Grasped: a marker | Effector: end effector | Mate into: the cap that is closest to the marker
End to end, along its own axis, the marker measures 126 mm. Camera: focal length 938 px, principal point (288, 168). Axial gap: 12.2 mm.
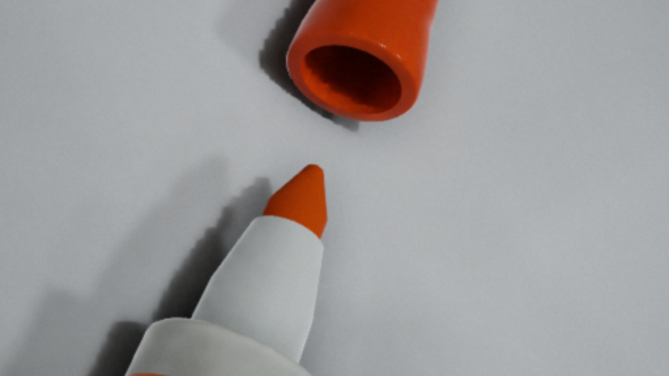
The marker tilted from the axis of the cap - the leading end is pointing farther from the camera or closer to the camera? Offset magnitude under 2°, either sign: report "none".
none
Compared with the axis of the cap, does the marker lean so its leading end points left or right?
right
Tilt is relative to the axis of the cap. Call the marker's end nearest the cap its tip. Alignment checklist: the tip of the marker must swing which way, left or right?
left
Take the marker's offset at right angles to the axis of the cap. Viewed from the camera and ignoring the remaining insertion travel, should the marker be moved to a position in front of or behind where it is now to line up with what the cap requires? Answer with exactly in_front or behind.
behind
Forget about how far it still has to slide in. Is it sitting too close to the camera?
Yes
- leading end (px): (317, 164)
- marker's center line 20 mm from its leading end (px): (242, 345)
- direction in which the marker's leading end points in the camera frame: [0.34, -0.80, 0.50]
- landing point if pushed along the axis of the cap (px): (351, 71)
